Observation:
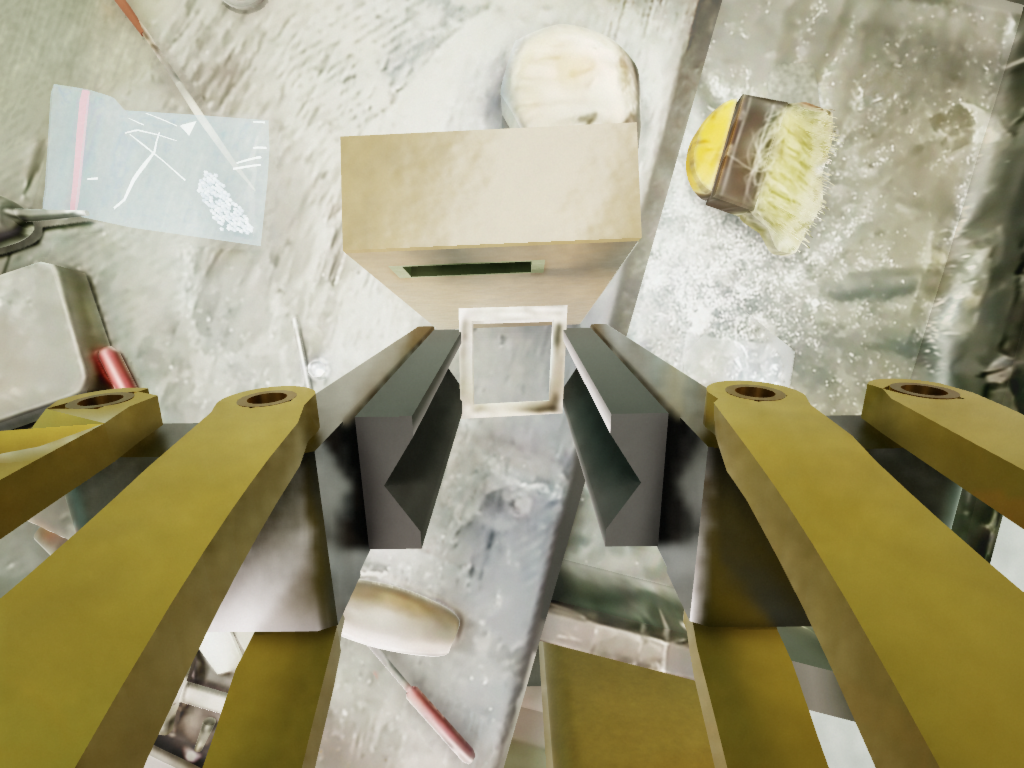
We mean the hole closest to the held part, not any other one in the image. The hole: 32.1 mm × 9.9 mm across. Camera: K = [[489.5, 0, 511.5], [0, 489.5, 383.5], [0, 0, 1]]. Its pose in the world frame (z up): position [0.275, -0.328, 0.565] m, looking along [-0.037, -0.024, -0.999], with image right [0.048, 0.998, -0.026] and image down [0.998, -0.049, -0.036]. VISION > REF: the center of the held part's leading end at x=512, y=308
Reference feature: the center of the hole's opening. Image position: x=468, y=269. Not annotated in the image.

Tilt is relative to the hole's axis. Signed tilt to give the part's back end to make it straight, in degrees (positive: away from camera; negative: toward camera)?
-2°
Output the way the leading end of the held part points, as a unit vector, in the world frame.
[-1.00, 0.02, 0.03]
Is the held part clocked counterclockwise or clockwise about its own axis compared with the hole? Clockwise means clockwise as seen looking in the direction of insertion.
Clockwise
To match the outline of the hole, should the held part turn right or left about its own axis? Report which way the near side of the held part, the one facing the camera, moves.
Left
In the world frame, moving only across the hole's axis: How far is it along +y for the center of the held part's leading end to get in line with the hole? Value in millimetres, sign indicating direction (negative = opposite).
-10.9
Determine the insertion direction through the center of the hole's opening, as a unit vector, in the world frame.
[-1.00, 0.01, 0.00]
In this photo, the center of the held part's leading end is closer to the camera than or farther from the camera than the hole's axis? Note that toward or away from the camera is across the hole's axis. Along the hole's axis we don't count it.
Farther
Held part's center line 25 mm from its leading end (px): x=515, y=403
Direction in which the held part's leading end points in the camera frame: [-0.03, -1.00, 0.00]
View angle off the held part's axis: 81°
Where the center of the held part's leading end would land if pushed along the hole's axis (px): x=511, y=271
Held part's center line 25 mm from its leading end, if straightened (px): x=516, y=403
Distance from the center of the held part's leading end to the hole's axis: 11.4 mm
